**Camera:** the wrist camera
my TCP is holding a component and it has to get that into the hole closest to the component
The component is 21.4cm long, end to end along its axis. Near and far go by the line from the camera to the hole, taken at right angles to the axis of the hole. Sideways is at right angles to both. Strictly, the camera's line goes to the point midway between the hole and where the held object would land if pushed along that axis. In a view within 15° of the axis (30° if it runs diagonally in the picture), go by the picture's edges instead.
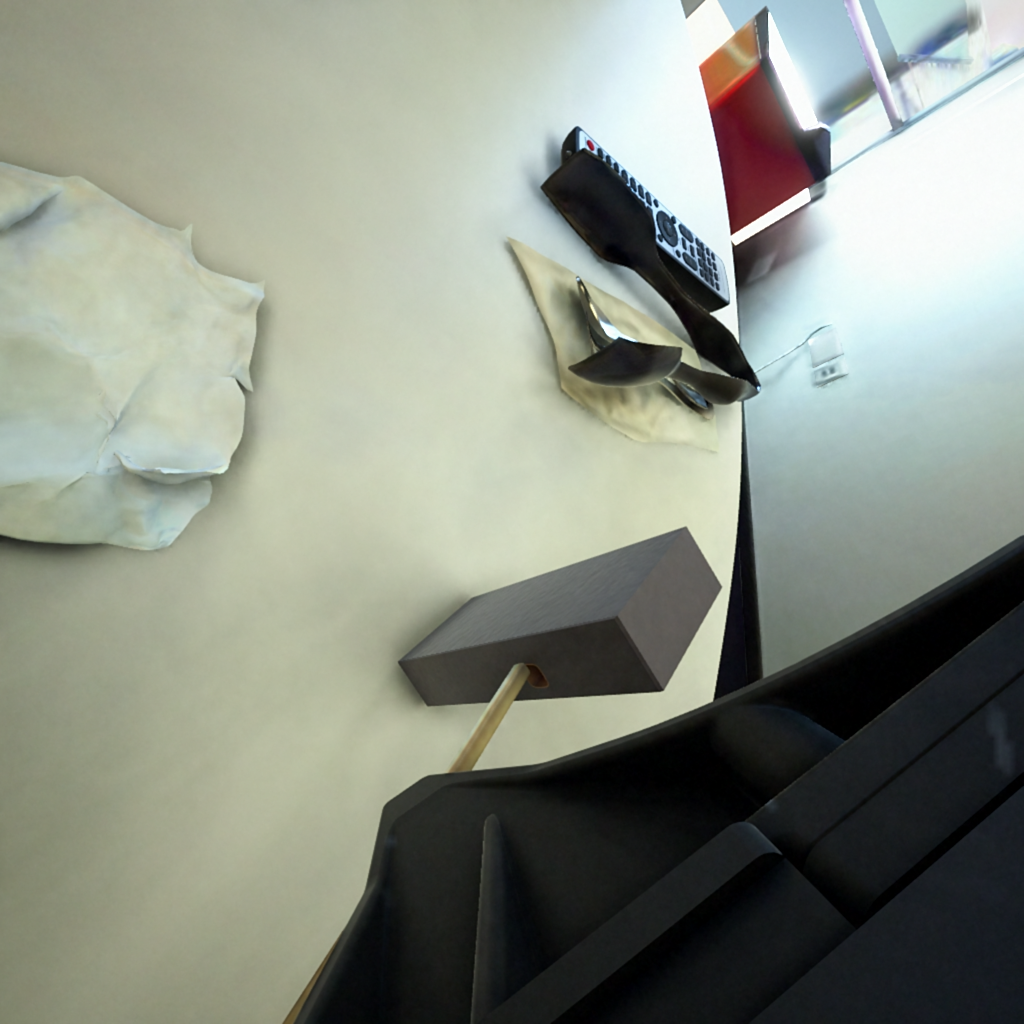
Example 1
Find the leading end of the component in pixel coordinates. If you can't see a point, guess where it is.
(522, 668)

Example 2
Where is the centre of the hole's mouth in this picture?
(534, 676)

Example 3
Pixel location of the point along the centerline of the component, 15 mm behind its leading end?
(497, 708)

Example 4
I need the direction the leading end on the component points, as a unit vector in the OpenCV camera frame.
[0.44, -0.44, 0.78]

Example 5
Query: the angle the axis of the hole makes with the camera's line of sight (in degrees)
57

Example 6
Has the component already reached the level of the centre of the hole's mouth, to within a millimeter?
Yes

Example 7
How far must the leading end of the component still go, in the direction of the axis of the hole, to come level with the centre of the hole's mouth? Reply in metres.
0.0007 m

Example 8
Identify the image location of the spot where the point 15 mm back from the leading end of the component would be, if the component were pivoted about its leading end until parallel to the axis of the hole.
(489, 705)

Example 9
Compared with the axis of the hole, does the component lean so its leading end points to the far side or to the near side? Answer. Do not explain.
Far side

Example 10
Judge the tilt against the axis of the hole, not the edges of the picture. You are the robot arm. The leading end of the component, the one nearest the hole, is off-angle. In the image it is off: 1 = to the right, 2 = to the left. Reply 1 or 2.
2

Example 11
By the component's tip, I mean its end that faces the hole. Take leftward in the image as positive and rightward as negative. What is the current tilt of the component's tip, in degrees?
7°
